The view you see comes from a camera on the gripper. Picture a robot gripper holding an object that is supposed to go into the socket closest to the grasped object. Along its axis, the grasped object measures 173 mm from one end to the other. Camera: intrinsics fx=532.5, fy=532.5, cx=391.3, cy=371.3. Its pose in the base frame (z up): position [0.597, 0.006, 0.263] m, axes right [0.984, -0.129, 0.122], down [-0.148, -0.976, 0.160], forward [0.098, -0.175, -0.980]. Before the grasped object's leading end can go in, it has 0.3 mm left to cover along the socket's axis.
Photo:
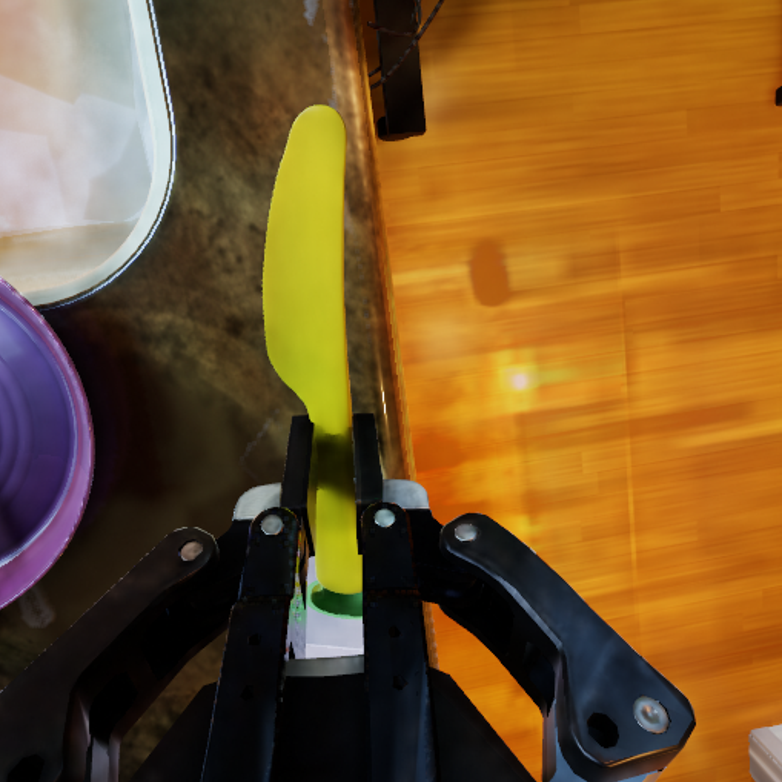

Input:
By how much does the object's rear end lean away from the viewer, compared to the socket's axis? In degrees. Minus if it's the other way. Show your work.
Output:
If it were straight, the object would be seen about 33° from end-on
It's seen about 34° from end-on
Its rear end leans 34 - 33 = 1° away from the viewer, so its leading end points toward the viewer
=> 1
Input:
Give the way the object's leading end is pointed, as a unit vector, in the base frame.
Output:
[-0.06, -0.91, -0.41]
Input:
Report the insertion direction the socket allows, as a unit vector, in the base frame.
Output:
[-0.19, -0.88, -0.44]
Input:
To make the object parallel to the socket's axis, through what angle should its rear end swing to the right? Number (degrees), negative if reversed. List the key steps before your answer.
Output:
Leading end at [347, 590]
50 mm back along its center line: [340, 502]
If it were straight, that would be at [359, 505]
The difference has a component of 19.6 px to the left
At about 2.93 px/mm, that's 19.6 / 2.93 = 6.7 mm
Its rear end leans asin(6.7 / 50) = 8° that way, so its leading end points to the right
=> 8
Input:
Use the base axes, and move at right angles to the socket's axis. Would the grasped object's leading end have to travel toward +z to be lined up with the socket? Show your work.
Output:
Move to the right ≈ 0.6 mm, along [0.96, -0.27, 0.12]
Move away from the viewer ≈ -3.1 mm, along [0.23, 0.40, -0.89]
z: 0.6 × 0.12 + -3.1 × -0.89 = 2.8 mm
=> yes
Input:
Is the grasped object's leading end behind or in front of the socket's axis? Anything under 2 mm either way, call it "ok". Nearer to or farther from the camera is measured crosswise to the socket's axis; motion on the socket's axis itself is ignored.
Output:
behind
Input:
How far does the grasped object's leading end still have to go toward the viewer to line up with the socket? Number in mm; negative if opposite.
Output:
3.1
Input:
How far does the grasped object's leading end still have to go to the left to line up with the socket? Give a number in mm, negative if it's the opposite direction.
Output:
-0.6
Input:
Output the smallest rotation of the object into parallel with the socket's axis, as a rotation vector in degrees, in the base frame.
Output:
[3, 3, -7]
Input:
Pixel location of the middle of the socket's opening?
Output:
[348, 598]
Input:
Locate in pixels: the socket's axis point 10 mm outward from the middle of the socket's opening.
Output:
[350, 583]
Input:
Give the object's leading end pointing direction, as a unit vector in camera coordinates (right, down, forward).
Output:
[0.00, 0.83, 0.56]
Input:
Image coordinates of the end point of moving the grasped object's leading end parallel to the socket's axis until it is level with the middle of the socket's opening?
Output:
[347, 590]
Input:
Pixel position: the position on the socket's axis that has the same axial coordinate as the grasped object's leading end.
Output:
[348, 597]
